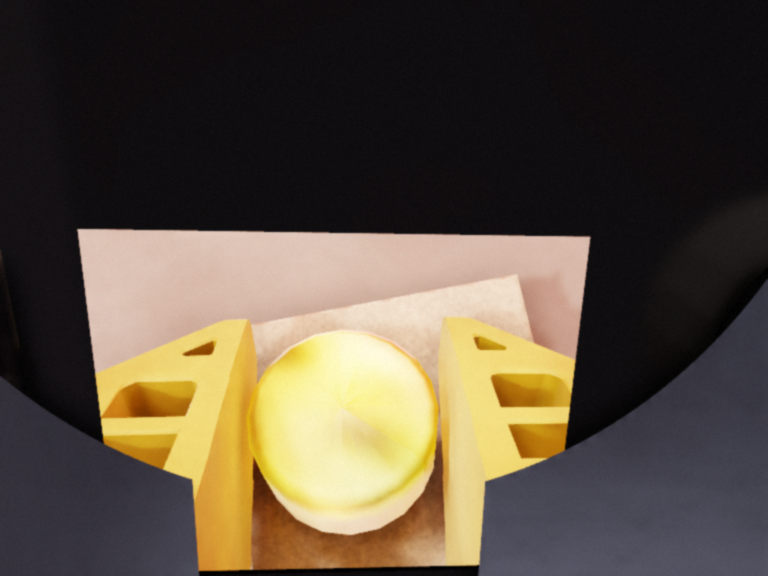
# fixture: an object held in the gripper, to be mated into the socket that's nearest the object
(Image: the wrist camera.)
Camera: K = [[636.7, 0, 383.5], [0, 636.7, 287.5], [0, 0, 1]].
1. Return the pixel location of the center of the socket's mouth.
(353, 443)

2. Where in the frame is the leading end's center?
(349, 445)

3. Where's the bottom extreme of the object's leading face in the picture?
(345, 535)

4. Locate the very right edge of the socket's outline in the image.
(436, 443)

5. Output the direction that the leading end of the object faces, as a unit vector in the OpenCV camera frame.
[0.03, 0.56, 0.83]

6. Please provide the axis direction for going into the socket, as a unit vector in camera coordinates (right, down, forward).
[0.03, 0.23, 0.97]

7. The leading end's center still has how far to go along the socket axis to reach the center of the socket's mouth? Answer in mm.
Can't tell exactly when looking along the axis: about 1 to 15 mm. A side view would settle it.

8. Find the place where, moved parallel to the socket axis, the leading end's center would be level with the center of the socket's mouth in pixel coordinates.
(352, 444)

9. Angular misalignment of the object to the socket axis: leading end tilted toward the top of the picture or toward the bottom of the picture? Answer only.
Down

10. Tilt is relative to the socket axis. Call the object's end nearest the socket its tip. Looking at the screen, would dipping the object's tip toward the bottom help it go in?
No

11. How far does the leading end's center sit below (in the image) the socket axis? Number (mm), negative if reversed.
0

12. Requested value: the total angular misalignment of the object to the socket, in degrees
20.7
